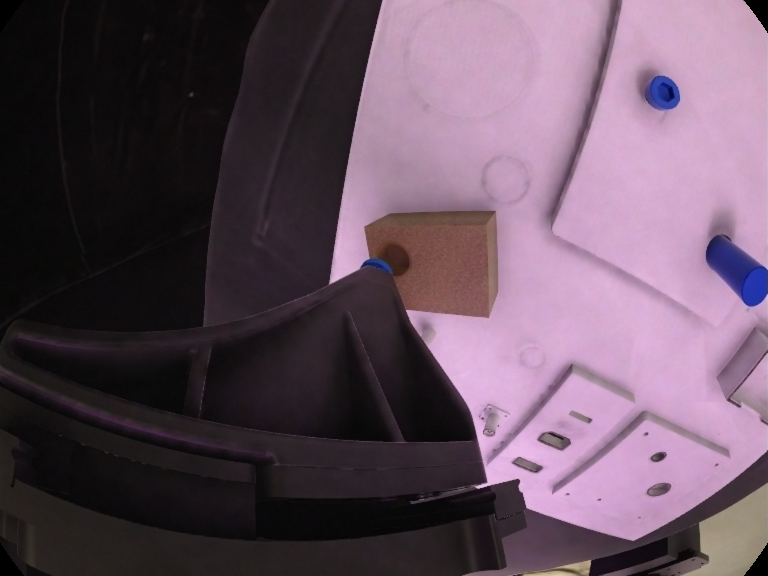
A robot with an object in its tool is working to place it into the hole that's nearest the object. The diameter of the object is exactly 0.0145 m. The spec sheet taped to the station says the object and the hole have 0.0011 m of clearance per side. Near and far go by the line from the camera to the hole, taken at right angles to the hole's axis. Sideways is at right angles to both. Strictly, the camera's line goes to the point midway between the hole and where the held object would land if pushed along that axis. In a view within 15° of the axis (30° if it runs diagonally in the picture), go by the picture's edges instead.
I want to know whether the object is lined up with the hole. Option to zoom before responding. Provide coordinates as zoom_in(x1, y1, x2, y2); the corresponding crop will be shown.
zoom_in(340, 220, 440, 320)
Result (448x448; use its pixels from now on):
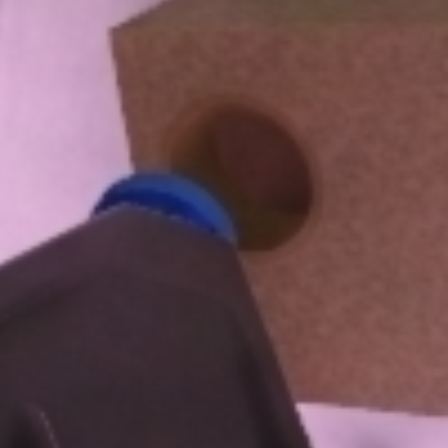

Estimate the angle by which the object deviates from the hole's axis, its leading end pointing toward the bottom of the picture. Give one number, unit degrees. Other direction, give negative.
-13

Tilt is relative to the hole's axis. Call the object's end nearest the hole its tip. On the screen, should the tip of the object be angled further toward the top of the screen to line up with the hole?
No

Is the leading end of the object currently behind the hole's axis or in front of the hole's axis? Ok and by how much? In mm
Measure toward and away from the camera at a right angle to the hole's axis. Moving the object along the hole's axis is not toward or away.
0.4 mm behind

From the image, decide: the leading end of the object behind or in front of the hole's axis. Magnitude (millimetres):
0.4 mm behind
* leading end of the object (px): (165, 235)
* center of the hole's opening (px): (239, 179)
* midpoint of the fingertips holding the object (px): (126, 280)
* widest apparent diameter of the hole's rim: 159 px
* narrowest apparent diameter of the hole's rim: 131 px
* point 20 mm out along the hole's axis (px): (147, 254)
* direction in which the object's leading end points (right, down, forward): [0.27, -0.56, 0.79]
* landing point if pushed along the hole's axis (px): (235, 179)
